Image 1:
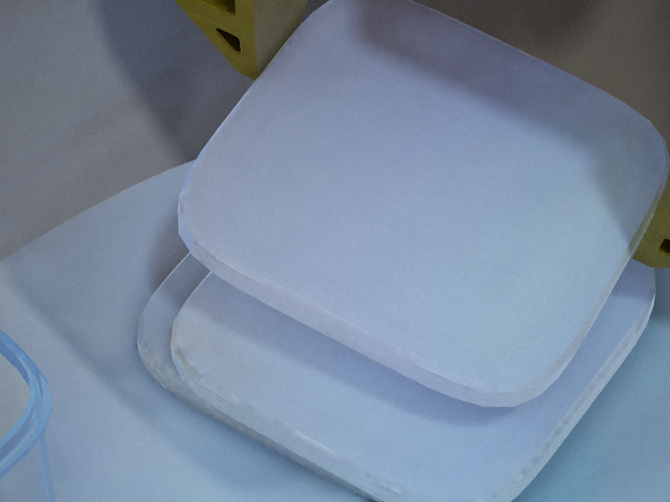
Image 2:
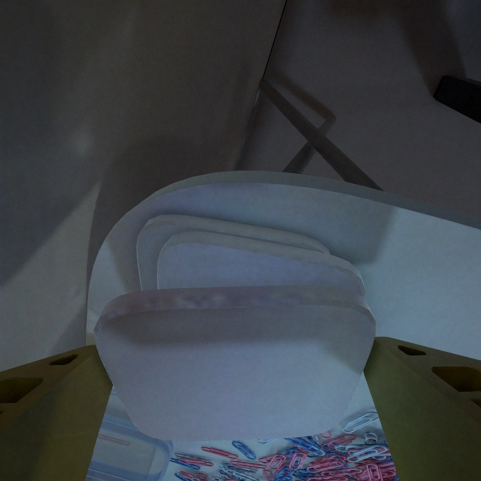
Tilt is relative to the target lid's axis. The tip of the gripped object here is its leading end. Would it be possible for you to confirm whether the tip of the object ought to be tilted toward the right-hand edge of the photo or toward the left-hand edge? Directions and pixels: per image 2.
It ought to be tilted toward the right-hand edge.

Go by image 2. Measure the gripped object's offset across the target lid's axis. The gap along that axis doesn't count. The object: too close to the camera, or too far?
Too close

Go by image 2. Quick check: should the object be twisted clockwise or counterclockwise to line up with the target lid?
clockwise

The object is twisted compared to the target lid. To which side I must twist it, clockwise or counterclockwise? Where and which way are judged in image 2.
Clockwise

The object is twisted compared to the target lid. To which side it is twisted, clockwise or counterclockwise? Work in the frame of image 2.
Counterclockwise

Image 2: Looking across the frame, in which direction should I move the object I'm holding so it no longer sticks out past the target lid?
To the right.
